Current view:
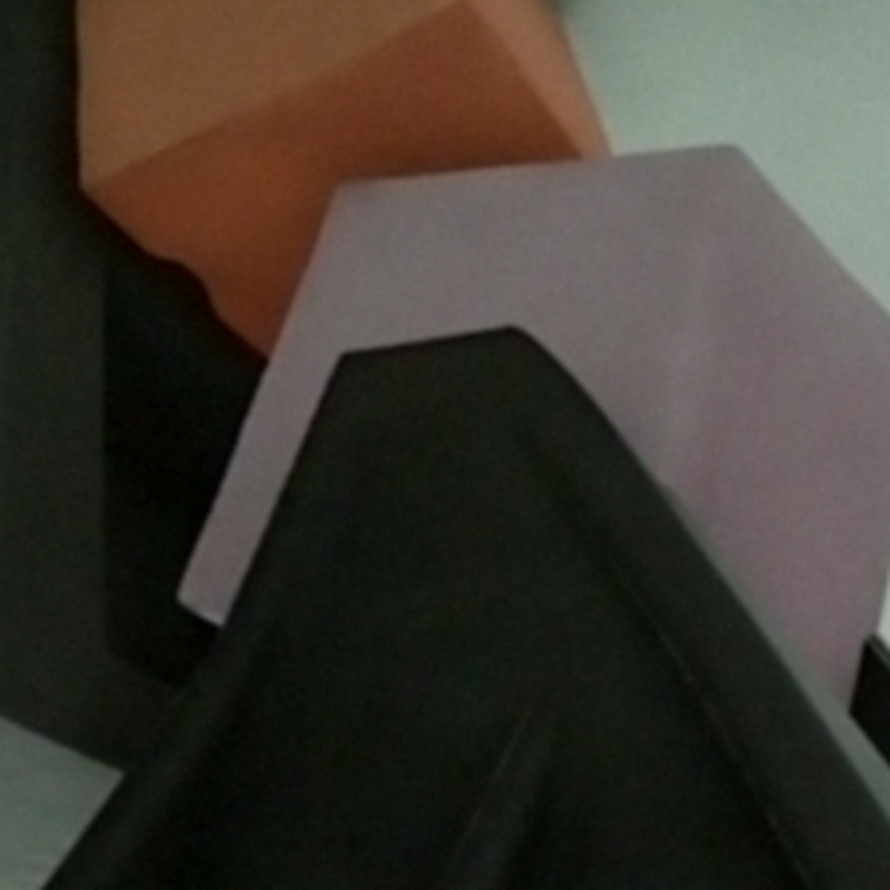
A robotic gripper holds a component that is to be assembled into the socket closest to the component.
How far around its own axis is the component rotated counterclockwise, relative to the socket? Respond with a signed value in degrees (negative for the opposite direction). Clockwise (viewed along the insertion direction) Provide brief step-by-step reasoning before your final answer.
Across its leading end, its midline runs from [333, 676] to [468, 286]
Matched to the socket, that would run from [331, 675] to [470, 287]
So it's rolled about 1° counterclockwise
Answer: 1

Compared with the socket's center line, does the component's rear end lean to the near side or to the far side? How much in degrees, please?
26 degrees to the near side

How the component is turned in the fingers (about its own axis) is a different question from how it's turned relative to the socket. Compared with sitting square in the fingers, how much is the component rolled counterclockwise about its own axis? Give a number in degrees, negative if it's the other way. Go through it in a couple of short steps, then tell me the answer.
Across its leading end, its midline runs from [333, 676] to [468, 286]
Square in the fingers, that would run from [332, 676] to [469, 286]
So it's rolled about 0°
Answer: 0
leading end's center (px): [404, 475]
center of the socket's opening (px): [245, 533]
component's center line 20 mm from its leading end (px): [618, 493]
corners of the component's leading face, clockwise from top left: [333, 179], [580, 373], [467, 732], [167, 601]
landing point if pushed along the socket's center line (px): [247, 538]
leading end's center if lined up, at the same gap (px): [402, 470]
